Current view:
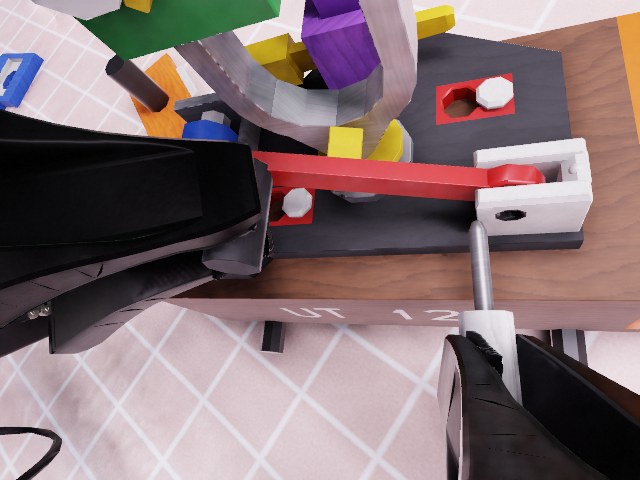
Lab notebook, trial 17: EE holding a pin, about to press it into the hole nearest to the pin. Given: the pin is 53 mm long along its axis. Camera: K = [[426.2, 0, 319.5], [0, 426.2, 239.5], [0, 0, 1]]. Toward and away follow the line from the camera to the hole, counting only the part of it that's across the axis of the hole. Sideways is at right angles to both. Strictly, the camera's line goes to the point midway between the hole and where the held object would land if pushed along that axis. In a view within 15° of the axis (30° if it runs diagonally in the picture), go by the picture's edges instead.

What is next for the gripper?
Swing the pin's back end 2° to the left and 5° nearer to the camera, pivoting on its leading end. Move the pin 9 mm to the right. Then guide it straight in.
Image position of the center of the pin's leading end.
[476, 221]
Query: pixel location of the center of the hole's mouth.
[510, 215]
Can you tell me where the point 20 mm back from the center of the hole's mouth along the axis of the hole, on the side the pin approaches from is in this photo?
[514, 284]
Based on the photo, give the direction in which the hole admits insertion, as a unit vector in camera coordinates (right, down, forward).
[0.09, -0.94, 0.32]
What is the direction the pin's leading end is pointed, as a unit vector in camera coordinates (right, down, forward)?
[0.02, -0.96, 0.27]
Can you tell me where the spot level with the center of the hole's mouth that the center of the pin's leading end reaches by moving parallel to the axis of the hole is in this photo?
[476, 217]
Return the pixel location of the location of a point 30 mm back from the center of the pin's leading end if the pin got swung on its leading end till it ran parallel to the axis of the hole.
[480, 325]
